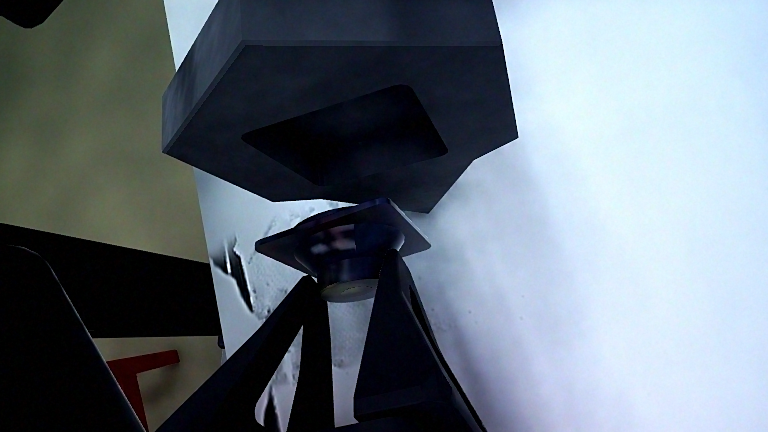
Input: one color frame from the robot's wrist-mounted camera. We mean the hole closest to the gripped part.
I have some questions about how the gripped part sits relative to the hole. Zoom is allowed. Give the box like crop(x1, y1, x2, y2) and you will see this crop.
crop(140, 0, 550, 410)
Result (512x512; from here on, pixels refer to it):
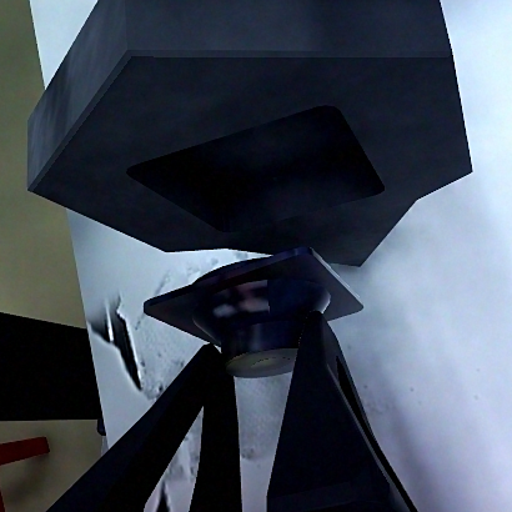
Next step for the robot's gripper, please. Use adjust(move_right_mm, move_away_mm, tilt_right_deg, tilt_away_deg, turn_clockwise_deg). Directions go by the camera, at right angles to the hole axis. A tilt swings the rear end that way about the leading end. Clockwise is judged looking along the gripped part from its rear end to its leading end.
adjust(6.1, -35.3, -2, 9, 1)
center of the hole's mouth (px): (268, 182)
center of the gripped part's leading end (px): (259, 289)
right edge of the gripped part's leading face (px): (332, 278)
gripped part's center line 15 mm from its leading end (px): (266, 333)
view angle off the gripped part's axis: 66 degrees
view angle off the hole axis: 64 degrees
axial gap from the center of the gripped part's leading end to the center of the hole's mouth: 0.0195 m
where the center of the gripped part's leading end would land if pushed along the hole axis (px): (252, 231)
